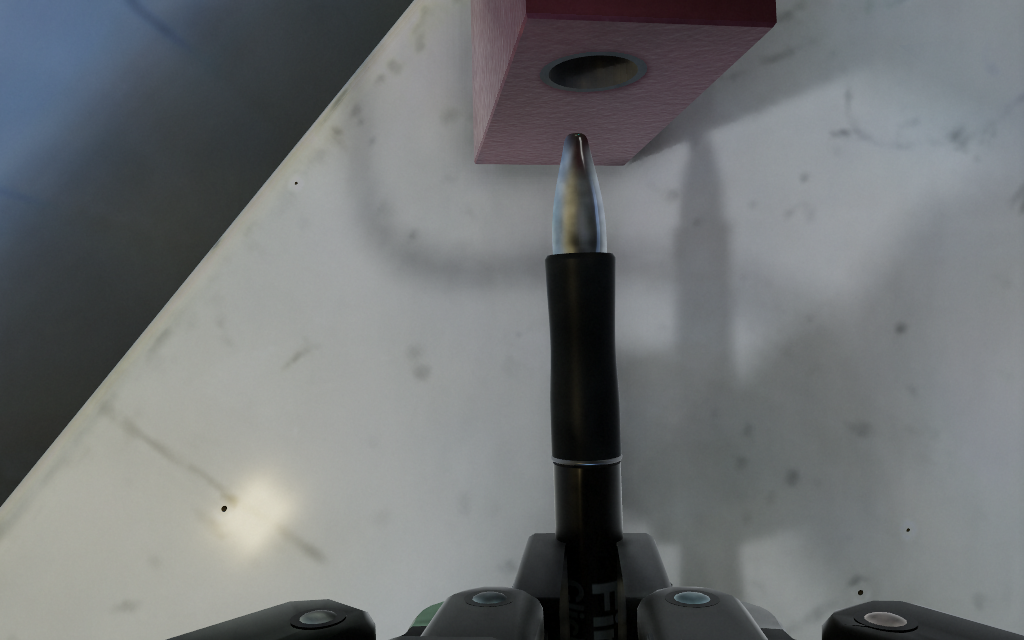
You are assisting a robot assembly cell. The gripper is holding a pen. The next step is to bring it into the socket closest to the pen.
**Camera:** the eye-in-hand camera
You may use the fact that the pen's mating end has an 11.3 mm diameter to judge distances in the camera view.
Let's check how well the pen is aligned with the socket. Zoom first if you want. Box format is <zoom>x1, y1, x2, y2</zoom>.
<zoom>370, 0, 840, 470</zoom>
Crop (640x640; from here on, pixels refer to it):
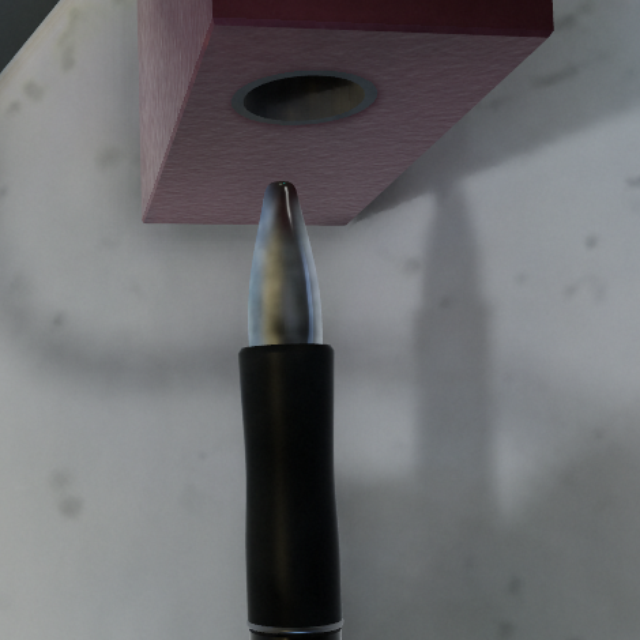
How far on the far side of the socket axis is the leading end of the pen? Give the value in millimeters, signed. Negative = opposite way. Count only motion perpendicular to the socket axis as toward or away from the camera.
4.0
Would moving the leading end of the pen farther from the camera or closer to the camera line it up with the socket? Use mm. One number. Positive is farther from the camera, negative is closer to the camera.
-4.0
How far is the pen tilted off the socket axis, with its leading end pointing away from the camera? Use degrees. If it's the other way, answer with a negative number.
-4
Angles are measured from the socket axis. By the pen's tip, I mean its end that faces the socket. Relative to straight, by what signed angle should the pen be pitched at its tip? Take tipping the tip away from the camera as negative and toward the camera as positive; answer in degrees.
-4°
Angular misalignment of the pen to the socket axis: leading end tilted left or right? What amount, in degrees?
left, 1 degree
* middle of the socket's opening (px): (303, 99)
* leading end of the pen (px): (280, 183)
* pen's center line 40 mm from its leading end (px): (293, 525)
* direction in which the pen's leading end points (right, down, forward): [-0.04, -1.00, -0.01]
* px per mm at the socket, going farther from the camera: 3.3
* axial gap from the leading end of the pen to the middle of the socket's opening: 8.3 mm
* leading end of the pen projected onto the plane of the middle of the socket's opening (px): (278, 113)
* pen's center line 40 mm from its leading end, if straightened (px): (290, 527)
